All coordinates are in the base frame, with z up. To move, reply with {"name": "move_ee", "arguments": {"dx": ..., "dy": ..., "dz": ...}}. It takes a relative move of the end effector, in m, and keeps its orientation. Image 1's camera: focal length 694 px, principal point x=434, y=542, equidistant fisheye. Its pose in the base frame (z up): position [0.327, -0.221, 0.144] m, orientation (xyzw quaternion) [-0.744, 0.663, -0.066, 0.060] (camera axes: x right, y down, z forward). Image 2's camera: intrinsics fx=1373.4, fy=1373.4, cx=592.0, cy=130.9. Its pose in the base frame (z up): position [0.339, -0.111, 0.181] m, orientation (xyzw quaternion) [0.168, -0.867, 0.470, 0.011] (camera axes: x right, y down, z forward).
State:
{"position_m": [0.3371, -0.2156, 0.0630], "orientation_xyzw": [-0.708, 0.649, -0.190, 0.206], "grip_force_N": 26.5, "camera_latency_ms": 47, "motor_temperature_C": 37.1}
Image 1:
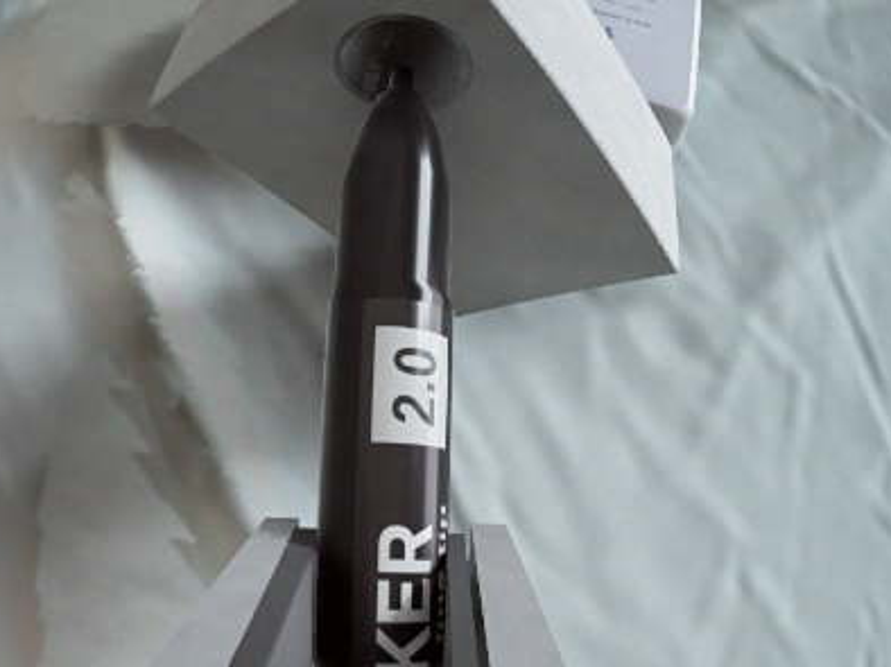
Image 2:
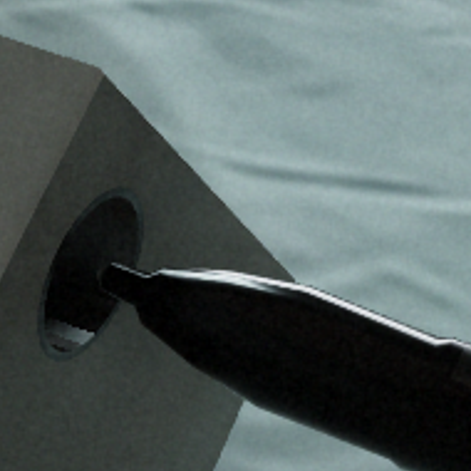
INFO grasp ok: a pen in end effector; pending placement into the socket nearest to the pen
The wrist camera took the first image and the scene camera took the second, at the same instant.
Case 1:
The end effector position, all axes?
[0.3371, -0.2156, 0.0630]
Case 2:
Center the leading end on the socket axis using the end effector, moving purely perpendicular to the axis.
{"name": "move_ee", "arguments": {"dx": 0.0000, "dy": 0.0001, "dz": -0.0004}}
